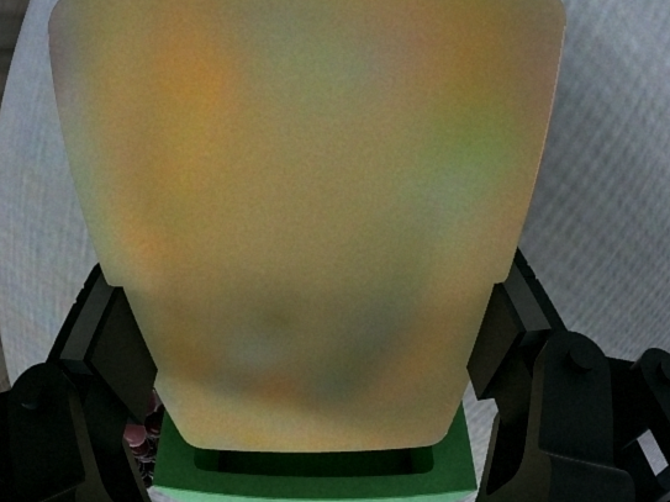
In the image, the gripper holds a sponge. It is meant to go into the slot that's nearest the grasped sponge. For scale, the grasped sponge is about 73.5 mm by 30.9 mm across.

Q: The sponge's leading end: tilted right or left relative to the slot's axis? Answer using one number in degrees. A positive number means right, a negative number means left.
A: 1

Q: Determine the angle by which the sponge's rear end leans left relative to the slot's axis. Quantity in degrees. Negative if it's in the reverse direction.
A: 1

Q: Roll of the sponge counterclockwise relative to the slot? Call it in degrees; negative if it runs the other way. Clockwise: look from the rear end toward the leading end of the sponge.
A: 1

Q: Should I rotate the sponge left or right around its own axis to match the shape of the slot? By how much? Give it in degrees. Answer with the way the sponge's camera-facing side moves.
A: 1° left

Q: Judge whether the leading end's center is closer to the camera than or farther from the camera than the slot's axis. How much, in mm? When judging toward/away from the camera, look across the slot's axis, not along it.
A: 1.7 mm farther

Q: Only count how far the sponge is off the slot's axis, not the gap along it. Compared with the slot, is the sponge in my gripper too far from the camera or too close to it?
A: It's too far from the camera.

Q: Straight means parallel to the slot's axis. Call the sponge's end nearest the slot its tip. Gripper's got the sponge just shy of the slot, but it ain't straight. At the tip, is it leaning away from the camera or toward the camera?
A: Toward

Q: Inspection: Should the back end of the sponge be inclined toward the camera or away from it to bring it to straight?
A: The back end should be inclined 11° toward the camera.

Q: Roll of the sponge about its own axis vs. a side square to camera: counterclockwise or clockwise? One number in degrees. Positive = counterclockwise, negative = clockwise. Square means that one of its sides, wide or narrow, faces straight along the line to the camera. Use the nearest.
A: -4
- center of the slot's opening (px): x=313, y=427
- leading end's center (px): x=313, y=409
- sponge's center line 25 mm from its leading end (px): x=309, y=354
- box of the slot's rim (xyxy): [192, 377, 435, 472]
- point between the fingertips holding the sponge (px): x=304, y=247
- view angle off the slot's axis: 20°
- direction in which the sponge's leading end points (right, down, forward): [-0.04, 0.79, 0.61]
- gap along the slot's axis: 10.7 mm
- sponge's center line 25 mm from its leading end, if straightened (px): x=312, y=370
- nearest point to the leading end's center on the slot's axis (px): x=312, y=415
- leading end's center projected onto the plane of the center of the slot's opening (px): x=314, y=422
